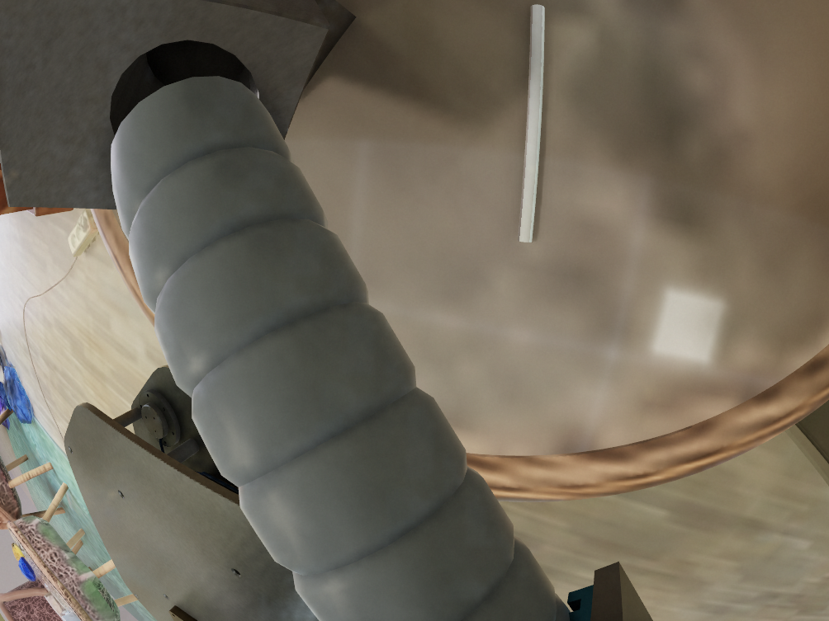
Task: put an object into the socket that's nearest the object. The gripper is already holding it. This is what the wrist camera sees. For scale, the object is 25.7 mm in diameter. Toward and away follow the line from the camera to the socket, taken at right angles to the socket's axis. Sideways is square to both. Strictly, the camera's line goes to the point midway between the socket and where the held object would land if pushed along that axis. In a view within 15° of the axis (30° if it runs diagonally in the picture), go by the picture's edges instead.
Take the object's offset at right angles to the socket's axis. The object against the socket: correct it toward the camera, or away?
away
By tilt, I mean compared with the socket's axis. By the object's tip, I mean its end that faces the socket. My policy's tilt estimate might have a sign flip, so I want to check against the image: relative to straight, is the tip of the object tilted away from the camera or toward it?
The tip is tilted toward the camera.
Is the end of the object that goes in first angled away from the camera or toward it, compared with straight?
toward
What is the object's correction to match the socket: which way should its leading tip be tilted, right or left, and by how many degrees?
Right, 20 degrees
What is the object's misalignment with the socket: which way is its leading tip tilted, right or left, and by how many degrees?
Left, 20 degrees
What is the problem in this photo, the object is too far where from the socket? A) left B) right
B
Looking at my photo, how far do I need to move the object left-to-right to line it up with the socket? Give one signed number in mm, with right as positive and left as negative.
-1.6 mm
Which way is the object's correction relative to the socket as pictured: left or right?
Left
